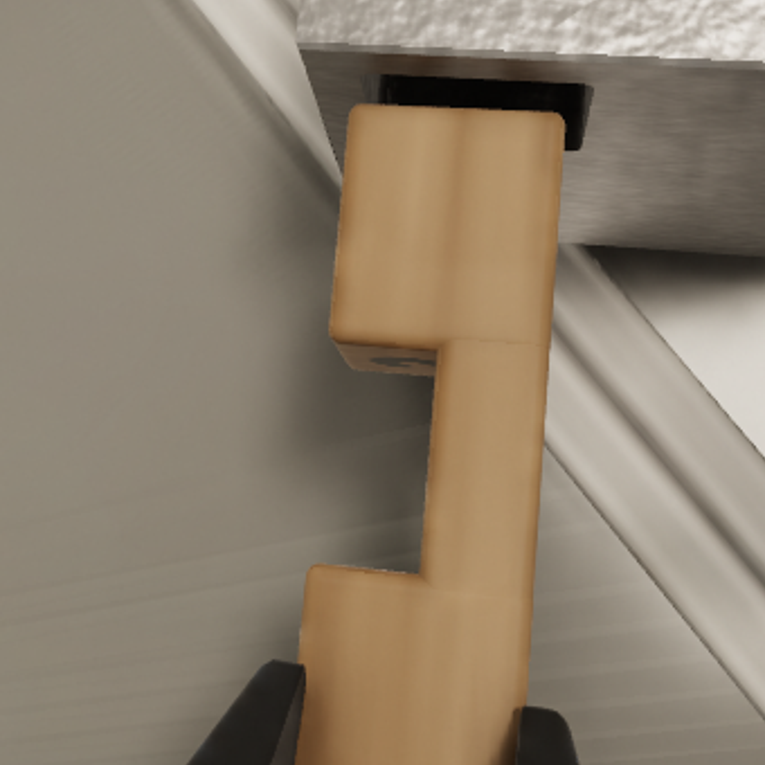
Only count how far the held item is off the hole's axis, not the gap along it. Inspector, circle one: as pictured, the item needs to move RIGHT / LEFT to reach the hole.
Right

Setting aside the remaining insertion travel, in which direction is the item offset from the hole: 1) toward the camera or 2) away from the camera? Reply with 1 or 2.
1
